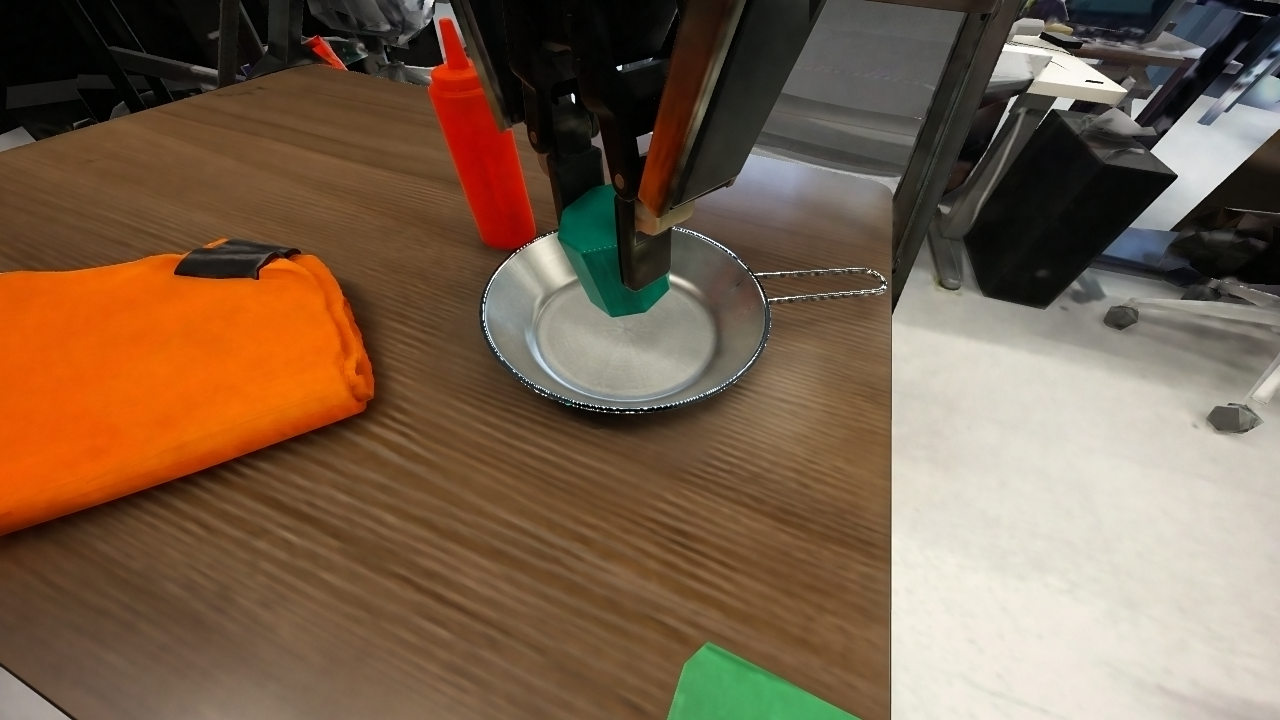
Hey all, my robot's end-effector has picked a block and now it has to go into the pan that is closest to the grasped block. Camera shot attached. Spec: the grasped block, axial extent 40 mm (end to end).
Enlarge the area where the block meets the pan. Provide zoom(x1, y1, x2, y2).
zoom(470, 70, 990, 590)
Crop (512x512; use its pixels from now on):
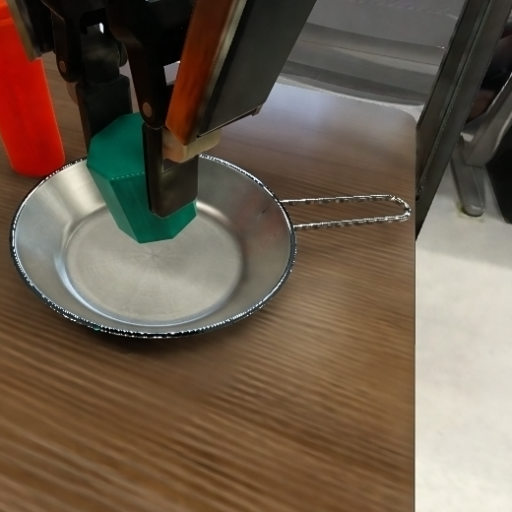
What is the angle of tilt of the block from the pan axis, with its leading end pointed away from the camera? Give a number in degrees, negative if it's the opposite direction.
+9
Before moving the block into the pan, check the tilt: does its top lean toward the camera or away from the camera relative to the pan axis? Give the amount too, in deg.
9° toward
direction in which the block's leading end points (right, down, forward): [0.24, 0.52, 0.82]
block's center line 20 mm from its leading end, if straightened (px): (158, 173)
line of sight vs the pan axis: 50°
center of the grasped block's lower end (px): (157, 210)
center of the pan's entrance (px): (154, 222)
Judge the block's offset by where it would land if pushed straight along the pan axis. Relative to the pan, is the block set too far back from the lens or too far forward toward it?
Too far forward toward the lens, 2.2 mm.
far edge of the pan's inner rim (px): (157, 150)
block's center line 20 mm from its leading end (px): (145, 179)
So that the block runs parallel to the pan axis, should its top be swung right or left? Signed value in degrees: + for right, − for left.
+16
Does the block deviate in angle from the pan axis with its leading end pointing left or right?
right
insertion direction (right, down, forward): [-0.05, 0.67, 0.75]
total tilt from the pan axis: 19°
